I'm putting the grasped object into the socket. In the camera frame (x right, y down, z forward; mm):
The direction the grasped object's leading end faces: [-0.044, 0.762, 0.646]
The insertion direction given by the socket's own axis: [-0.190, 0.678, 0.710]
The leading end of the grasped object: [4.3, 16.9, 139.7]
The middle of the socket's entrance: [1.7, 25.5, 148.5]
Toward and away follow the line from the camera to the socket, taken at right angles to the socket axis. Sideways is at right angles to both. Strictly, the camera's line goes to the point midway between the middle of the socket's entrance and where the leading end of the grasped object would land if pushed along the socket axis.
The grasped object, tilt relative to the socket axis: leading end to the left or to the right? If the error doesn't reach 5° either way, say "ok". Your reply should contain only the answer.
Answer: right

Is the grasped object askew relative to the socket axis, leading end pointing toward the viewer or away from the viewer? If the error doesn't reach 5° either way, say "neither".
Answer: neither

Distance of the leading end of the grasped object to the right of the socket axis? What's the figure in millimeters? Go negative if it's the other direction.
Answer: 0

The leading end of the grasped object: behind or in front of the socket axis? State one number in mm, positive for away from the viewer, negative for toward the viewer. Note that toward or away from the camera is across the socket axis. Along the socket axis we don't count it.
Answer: 0
